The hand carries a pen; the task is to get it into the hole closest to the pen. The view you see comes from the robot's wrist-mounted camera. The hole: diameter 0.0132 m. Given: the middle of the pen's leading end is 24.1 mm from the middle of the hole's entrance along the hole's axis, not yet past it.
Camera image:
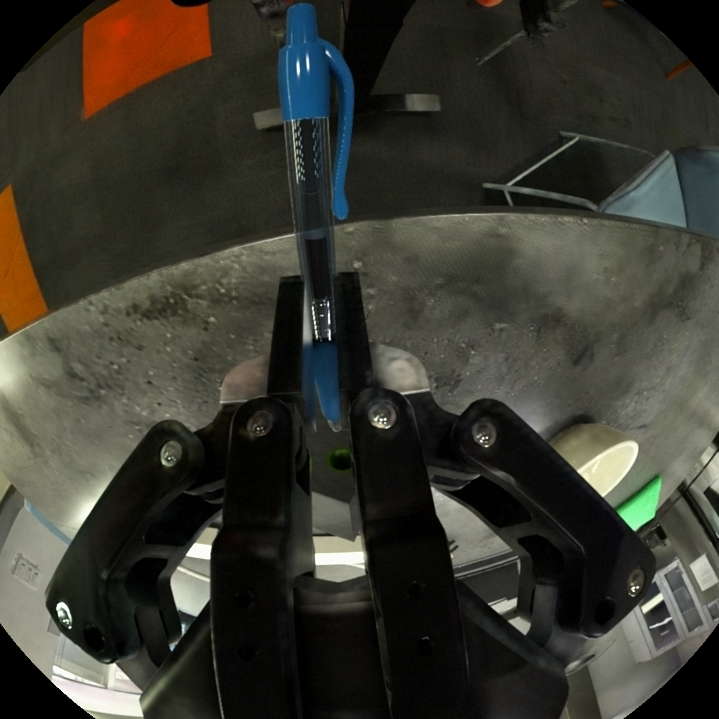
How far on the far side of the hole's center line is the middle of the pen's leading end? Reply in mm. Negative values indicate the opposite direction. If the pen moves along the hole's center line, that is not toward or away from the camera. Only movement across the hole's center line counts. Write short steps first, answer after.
Leading end at [337, 429], hole at [342, 459]
Gap along the axis ≈ 24.1 mm
Pushed straight in, it lands at [341, 463]
Its miss has a component of 4.1 px to the near side
Scale that way ≈ 1.57 px/mm
Offset = 4.1 / 1.57 = 2.6 mm
Final answer: -2.6

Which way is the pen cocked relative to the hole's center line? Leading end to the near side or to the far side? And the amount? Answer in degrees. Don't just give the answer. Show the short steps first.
Leading end at [337, 429]
50 mm back along its center line: [326, 340]
If it were straight, that would be at [325, 323]
The difference has a component of 13.8 px to the near side
At about 1.39 px/mm, that's 13.8 / 1.39 = 9.9 mm
Its back end leans asin(9.9 / 50) = 11° that way, so its leading end points to the far side
Final answer: Far side, 11°

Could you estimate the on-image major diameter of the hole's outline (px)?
27 px

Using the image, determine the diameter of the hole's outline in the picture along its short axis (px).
20 px

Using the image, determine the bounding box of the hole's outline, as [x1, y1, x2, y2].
[329, 449, 355, 470]

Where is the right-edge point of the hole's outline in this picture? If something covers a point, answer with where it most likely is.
[355, 458]

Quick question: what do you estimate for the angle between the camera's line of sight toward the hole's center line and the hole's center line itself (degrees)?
39°

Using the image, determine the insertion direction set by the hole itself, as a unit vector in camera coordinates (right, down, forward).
[0.04, 0.84, 0.54]

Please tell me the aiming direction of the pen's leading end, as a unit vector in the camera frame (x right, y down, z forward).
[0.01, 0.72, 0.69]
